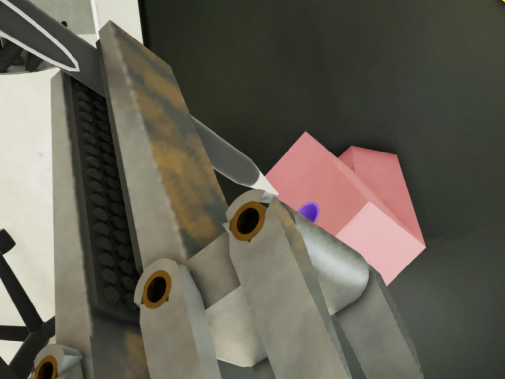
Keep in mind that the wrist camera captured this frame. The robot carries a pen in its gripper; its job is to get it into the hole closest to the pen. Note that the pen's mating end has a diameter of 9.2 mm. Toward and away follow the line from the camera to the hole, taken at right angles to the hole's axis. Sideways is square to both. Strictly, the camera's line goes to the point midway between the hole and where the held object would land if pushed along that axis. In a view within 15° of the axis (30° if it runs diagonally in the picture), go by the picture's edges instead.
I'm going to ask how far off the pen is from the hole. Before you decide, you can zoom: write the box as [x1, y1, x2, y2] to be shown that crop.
[160, 100, 340, 280]
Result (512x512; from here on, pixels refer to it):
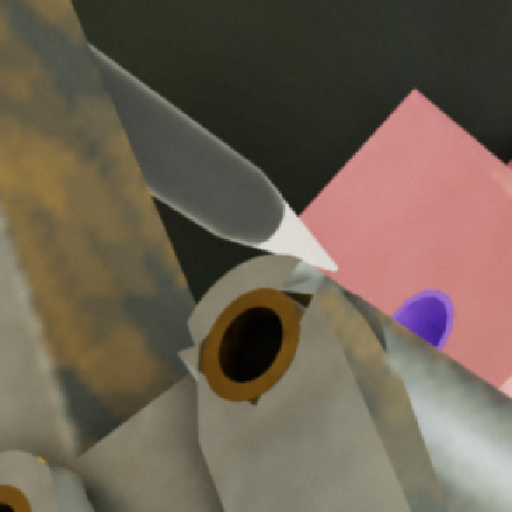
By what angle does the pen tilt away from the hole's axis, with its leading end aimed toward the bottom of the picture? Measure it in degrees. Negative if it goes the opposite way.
-1
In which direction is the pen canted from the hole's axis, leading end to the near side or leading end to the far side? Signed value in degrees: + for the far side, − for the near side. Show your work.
If it were straight, the pen would be seen about 56° from end-on
It's seen about 44° from end-on
Its tail end leans 56 - 44 = 12° to the near side, so its leading end points to the far side
Answer: 12
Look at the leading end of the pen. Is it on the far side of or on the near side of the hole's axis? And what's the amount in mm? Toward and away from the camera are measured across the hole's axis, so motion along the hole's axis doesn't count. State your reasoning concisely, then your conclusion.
Leading end at (335,268), hole at (416,332)
Gap along the axis ≈ 17.4 mm
Pushed straight in, it lands at (427,335)
Its miss has a component of 11.2 px to the near side
Scale that way ≈ 4.82 px/mm
Offset = 11.2 / 4.82 = 2.3 mm
Answer: near side, 2.3 mm
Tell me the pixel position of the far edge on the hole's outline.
(396,317)
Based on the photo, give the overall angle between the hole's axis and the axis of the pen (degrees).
12°
